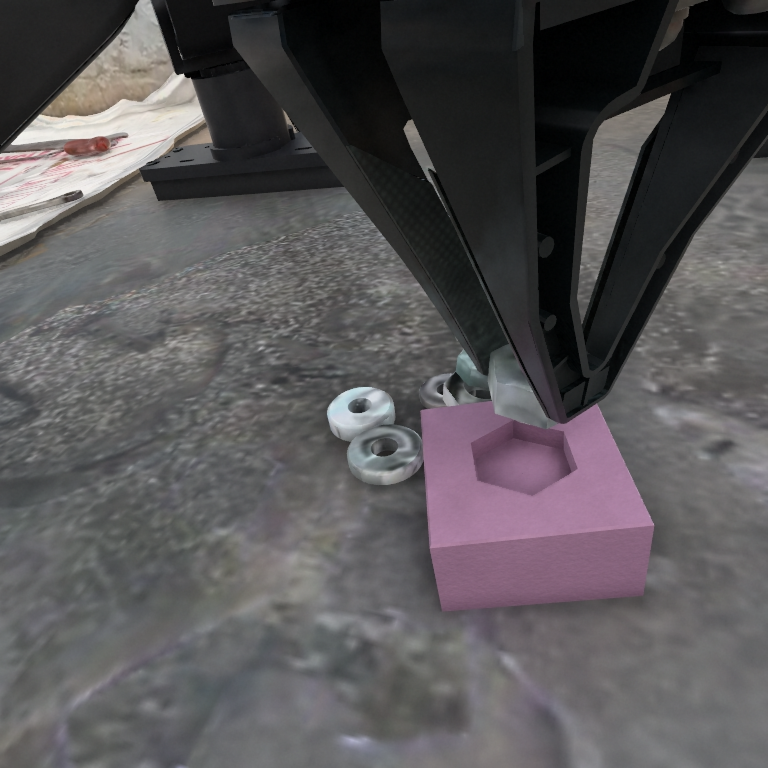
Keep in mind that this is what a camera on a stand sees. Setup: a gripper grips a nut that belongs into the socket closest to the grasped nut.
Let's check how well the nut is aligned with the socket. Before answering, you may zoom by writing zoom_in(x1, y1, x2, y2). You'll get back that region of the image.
zoom_in(440, 350, 650, 560)
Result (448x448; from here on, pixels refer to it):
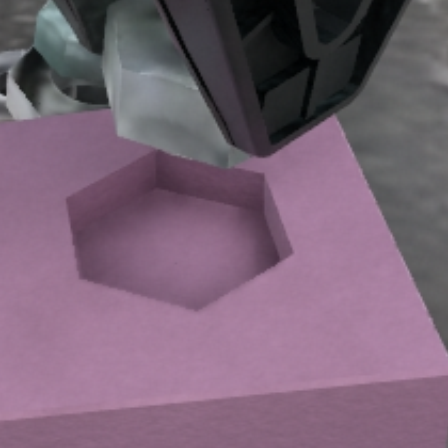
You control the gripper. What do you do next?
Swing the nut's back end 7° left, pivoting on its leading end. Move the nut 3.3 mm left and 1.7 mm closer to the camera. Then guide it straight in.
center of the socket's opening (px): (174, 224)
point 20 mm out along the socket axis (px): (168, 78)
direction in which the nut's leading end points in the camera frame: [0.06, 0.78, 0.62]
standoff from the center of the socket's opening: 15.6 mm
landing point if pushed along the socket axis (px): (205, 213)
